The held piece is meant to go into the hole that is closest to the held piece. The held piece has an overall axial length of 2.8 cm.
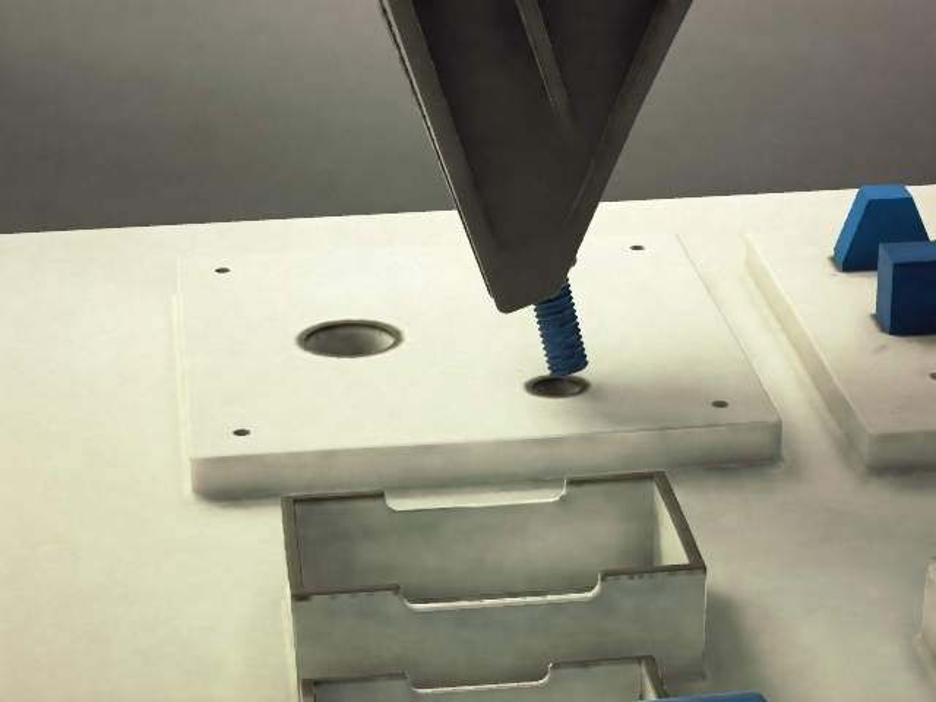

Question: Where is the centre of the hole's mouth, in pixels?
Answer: [556, 386]
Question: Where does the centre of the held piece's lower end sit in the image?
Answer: [569, 370]
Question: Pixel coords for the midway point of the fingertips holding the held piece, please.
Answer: [527, 295]
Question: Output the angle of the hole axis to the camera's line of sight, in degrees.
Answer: 68°
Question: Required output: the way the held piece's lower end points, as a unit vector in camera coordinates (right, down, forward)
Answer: [0.22, 0.95, 0.20]
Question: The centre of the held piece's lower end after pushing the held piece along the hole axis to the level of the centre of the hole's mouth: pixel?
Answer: [569, 386]
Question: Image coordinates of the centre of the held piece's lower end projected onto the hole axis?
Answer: [556, 370]
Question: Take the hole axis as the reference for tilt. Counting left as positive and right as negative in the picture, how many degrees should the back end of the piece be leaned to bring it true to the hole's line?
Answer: -12°
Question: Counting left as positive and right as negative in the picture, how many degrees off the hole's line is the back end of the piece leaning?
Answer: 12°
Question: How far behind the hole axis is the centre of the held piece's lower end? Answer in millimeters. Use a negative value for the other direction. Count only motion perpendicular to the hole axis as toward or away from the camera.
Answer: -0.2
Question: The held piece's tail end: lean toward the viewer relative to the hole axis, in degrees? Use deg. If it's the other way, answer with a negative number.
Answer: -9
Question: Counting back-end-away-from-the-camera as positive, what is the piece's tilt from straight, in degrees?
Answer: 9 degrees
